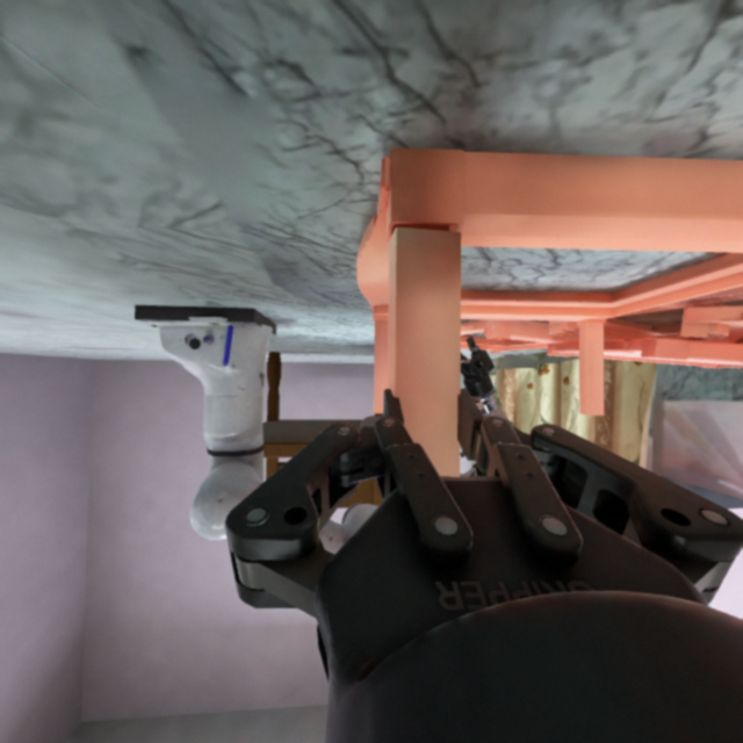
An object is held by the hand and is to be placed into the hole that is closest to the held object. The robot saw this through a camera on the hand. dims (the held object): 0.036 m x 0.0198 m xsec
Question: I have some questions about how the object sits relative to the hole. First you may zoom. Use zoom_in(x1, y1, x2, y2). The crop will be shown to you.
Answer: zoom_in(240, 140, 600, 500)
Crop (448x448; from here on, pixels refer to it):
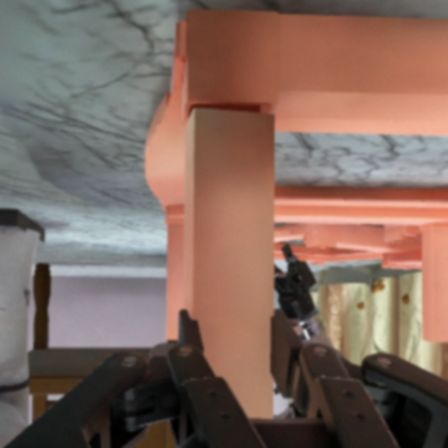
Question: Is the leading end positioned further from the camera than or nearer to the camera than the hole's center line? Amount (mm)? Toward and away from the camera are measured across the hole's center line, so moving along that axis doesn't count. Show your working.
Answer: Leading end at (228, 121), hole at (227, 115)
Gap along the axis ≈ 5.0 mm
Pushed straight in, it lands at (228, 110)
Its miss has a component of 4.6 px nearer to the camera
Scale that way ≈ 1.06 px/mm
Offset = 4.6 / 1.06 = 4.3 mm
=> 4.3 mm nearer
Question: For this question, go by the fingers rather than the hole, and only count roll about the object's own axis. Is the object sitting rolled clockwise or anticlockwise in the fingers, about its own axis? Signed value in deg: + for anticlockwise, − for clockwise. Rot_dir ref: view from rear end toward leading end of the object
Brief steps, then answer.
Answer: Across its leading end, its midline runs from (188, 118) to (266, 124)
Square in the fingers, that would run from (187, 121) to (268, 122)
So it's rolled about 7° clockwise
=> -7
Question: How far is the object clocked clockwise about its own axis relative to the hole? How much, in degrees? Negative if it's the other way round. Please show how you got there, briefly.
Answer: Across its leading end, its midline runs from (188, 118) to (266, 124)
Matched to the hole, that would run from (188, 120) to (268, 122)
So it's rolled about 7° clockwise
=> 7
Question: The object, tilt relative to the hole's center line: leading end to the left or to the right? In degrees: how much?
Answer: 0°
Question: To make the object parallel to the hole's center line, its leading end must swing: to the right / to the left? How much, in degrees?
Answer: 0°
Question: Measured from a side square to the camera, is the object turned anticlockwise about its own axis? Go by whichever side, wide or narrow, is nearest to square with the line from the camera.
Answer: No
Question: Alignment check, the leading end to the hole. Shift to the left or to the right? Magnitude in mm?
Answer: 0.2 mm left
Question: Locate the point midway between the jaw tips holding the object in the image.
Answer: (227, 328)
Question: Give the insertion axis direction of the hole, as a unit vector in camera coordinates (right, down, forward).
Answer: [0.01, -1.00, 0.02]
